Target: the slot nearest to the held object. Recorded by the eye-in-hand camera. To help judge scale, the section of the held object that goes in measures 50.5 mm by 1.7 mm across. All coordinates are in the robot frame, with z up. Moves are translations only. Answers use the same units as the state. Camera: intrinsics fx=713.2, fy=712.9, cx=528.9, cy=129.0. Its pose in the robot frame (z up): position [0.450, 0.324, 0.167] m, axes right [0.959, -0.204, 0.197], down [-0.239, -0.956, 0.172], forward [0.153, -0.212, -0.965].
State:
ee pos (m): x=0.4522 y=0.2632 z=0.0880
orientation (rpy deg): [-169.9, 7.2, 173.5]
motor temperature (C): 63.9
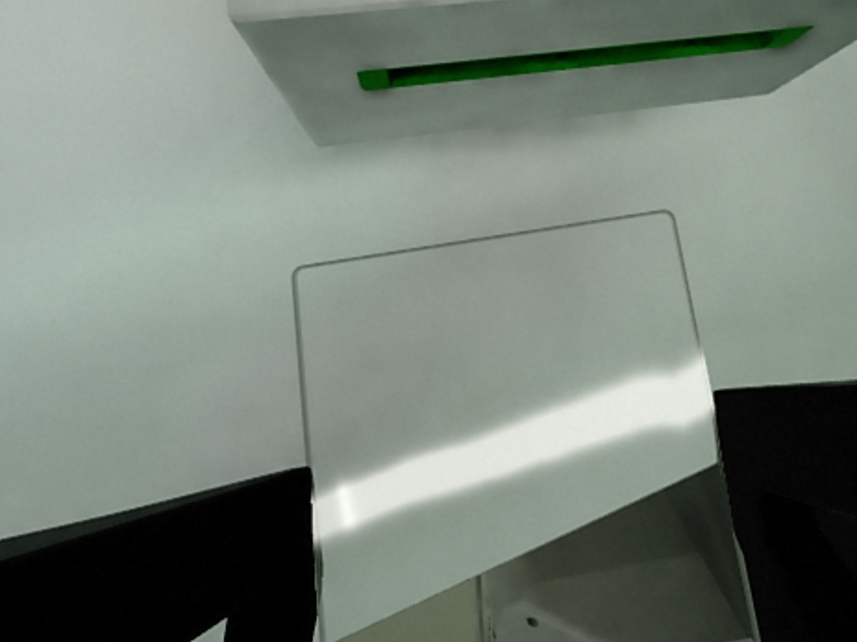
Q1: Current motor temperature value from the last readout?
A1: 63.9 C
